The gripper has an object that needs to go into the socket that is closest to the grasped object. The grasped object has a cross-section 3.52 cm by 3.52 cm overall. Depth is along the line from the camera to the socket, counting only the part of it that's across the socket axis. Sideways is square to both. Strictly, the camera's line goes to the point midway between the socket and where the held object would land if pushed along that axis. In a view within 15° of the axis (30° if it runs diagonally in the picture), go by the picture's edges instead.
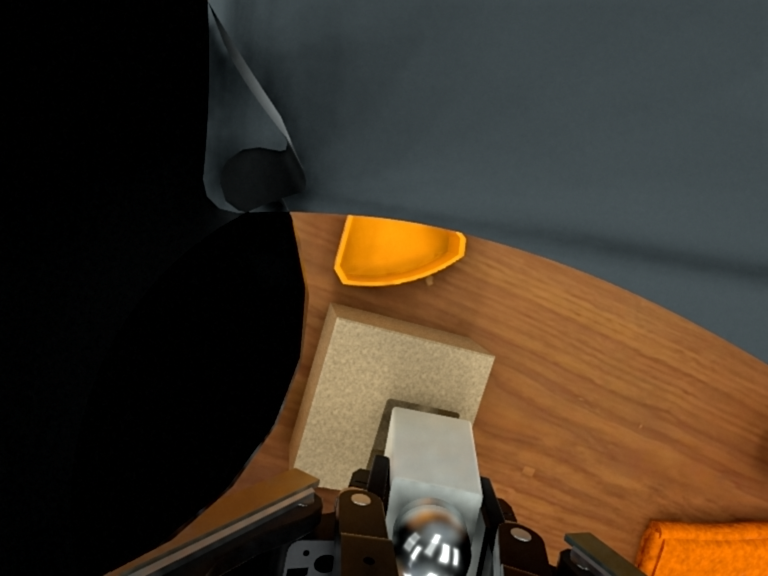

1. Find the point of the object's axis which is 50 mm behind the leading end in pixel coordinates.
[428, 511]
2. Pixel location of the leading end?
[425, 450]
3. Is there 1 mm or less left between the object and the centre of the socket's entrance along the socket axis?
no
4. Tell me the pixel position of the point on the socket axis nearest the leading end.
[420, 455]
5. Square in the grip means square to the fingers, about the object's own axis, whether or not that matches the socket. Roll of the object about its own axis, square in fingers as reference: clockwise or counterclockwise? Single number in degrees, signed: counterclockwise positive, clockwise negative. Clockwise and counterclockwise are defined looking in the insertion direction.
0.7
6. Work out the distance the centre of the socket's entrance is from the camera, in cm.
23.2 cm
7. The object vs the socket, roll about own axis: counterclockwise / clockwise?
counterclockwise
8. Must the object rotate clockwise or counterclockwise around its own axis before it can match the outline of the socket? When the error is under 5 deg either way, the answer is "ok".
clockwise
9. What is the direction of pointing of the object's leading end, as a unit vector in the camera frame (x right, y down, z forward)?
[0.07, -0.06, 1.00]
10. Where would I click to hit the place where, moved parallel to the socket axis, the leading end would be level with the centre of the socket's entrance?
[417, 437]
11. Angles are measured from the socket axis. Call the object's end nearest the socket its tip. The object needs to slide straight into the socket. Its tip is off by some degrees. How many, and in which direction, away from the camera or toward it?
12.7 degrees, away from the camera.
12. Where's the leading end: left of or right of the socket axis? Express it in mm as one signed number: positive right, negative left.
2.9
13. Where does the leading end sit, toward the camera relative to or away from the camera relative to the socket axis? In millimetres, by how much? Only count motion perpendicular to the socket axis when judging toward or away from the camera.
toward, 0.9 mm
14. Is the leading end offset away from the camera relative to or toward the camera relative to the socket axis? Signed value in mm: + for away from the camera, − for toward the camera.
-0.9
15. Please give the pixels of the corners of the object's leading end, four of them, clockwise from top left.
[393, 405], [471, 420], [457, 496], [379, 480]
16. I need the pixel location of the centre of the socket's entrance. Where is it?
[413, 442]
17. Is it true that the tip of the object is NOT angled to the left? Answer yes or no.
yes
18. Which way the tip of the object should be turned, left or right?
It should be turned to the left.
